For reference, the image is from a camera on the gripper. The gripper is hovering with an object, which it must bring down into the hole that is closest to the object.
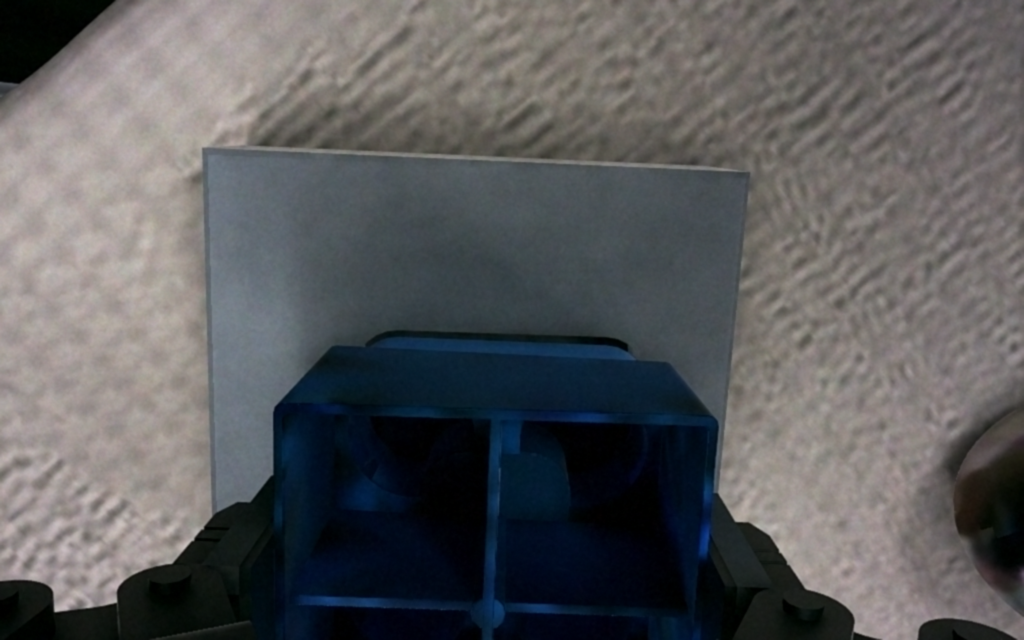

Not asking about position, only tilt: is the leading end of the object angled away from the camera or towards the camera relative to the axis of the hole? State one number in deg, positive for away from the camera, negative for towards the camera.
3
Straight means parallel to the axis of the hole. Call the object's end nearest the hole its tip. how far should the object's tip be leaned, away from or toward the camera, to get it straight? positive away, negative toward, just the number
-3°
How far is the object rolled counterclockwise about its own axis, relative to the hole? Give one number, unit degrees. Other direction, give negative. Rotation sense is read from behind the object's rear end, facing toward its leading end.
0
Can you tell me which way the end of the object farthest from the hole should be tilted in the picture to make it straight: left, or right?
Right
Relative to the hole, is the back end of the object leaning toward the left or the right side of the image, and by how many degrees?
Toward the left side, 3 degrees
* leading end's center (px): (496, 483)
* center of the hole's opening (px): (496, 474)
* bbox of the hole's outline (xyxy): [352, 328, 647, 607]
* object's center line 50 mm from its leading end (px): (489, 597)
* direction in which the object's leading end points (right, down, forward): [0.01, -0.17, 0.99]
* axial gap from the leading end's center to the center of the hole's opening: 3.9 mm
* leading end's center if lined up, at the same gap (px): (497, 481)
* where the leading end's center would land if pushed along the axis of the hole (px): (496, 475)
